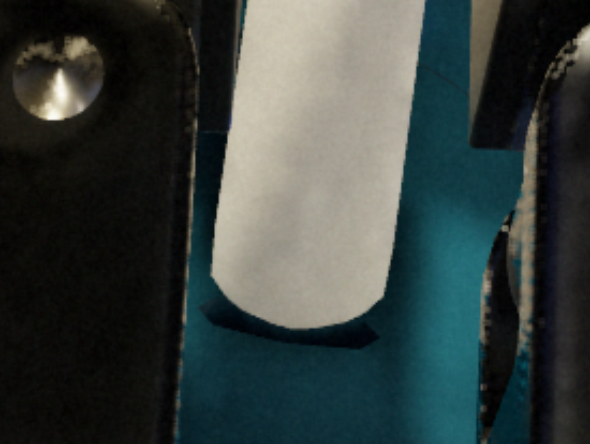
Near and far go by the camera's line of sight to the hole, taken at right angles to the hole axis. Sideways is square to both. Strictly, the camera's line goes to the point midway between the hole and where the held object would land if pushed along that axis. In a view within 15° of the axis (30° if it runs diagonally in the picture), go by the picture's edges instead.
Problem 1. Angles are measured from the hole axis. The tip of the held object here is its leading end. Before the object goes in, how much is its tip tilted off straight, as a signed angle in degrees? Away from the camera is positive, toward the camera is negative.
-10.4°
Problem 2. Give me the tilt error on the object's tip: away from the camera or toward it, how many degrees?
Toward the camera, 10.4°
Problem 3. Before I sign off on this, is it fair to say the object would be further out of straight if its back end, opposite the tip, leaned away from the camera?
Yes
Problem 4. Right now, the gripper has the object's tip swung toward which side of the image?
Right
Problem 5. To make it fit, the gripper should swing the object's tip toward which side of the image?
Left
